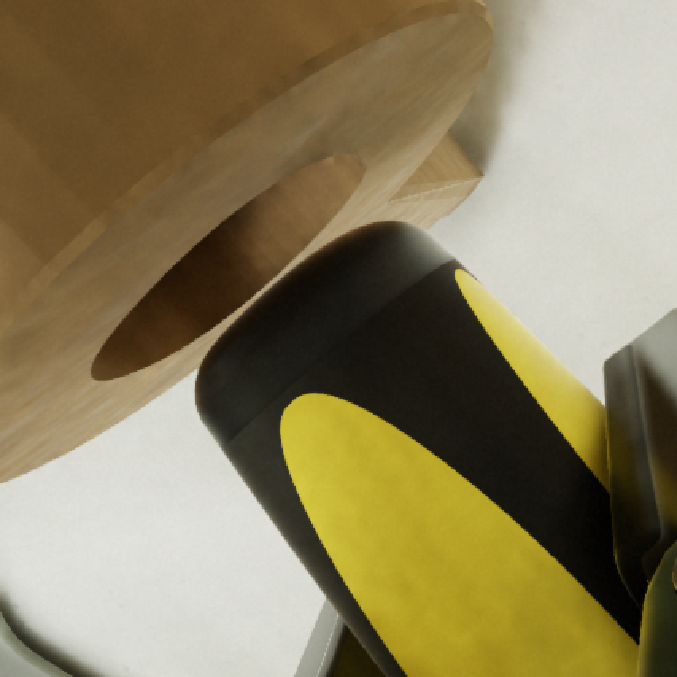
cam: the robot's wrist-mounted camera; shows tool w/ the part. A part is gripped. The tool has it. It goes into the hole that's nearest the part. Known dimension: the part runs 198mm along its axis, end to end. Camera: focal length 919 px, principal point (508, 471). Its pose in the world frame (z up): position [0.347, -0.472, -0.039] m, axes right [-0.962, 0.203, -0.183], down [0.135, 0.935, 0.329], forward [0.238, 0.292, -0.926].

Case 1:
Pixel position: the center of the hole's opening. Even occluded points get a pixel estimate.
(236, 269)

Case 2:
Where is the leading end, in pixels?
(282, 283)

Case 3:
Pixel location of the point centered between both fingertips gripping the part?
(554, 524)

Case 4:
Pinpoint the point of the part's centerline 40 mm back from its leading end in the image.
(593, 647)

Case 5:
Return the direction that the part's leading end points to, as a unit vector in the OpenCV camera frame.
[-0.64, -0.76, -0.15]

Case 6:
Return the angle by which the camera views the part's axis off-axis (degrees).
81°

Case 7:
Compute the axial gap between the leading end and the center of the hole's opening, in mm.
4.5 mm

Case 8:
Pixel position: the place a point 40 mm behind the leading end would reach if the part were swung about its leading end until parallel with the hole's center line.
(599, 646)

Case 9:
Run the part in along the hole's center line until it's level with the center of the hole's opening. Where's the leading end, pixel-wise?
(243, 239)

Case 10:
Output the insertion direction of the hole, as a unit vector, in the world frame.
[0.49, -0.87, 0.00]

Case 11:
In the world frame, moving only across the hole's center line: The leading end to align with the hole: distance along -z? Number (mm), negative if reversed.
5.4

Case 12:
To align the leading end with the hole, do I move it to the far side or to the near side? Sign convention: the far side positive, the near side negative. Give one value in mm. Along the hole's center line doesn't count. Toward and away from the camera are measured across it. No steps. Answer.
6.8

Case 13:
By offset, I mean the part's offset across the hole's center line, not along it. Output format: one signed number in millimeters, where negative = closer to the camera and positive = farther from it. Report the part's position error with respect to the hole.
-6.8

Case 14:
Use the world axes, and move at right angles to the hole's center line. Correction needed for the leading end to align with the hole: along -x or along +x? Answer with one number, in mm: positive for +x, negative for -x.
4.1

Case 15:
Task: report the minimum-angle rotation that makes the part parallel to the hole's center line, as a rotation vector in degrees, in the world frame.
[1, 0, 1]

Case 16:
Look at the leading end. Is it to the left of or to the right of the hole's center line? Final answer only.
Right

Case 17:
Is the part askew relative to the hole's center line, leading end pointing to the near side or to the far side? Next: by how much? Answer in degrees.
Near side, 1°

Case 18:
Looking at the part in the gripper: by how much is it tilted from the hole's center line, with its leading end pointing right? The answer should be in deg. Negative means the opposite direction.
1

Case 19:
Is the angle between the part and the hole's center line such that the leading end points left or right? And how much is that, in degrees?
Right, 1°
